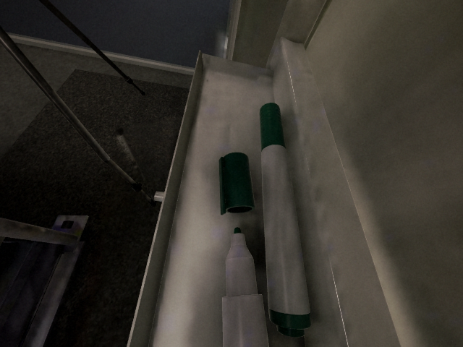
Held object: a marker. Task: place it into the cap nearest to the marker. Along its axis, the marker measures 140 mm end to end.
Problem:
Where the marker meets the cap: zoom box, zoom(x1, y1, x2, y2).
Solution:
zoom(170, 180, 280, 290)
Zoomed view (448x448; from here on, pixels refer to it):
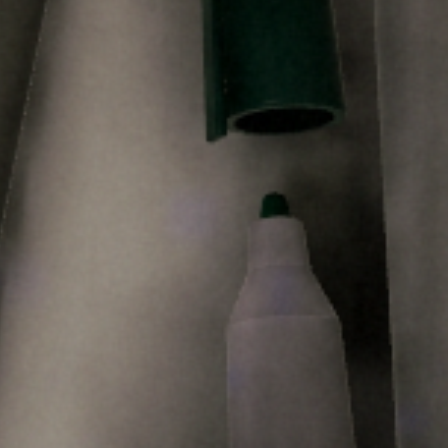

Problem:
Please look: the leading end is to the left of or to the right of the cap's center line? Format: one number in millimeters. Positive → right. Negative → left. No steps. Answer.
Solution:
-2.2

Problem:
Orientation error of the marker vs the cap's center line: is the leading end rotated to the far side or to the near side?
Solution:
far side

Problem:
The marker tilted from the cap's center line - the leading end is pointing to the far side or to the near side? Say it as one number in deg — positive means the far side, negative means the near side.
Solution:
11

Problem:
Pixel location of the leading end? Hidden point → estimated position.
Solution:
(273,193)

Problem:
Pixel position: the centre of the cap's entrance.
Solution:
(284,121)

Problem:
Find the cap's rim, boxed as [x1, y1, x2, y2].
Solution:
[234, 107, 334, 133]

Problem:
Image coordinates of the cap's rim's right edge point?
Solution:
(334,117)

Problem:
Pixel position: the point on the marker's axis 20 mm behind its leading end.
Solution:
(285,364)

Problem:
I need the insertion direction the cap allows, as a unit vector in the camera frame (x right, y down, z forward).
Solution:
[-0.06, -0.89, 0.45]

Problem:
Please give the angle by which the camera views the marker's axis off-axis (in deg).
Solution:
71°

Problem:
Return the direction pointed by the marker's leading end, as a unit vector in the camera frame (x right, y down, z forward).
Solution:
[-0.05, -0.79, 0.61]

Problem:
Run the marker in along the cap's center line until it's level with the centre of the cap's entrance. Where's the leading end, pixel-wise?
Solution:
(268,126)

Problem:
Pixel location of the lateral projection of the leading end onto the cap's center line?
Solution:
(289,190)
